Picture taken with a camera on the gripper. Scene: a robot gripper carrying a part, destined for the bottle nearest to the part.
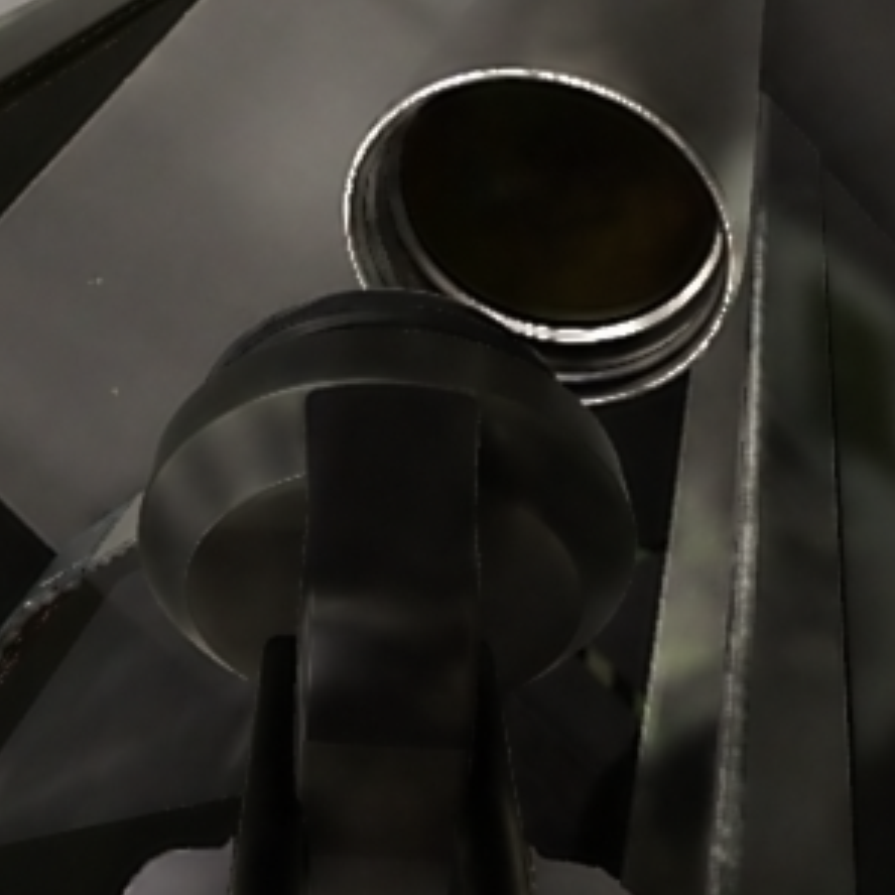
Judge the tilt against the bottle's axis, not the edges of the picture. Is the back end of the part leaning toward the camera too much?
Yes

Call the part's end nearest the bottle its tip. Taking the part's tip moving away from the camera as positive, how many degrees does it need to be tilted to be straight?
-6°

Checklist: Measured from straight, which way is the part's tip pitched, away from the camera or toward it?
The tip is pitched 6° away from the camera.

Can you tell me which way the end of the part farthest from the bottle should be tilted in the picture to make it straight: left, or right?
Left

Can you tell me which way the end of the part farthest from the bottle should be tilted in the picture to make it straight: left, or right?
Left

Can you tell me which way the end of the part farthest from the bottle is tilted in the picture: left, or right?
Right

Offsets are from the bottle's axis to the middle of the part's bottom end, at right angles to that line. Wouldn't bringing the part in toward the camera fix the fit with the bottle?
Yes

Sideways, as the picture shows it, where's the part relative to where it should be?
Too far left

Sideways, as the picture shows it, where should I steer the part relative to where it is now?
Further right

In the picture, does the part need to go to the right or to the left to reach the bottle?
It needs to go to the right.
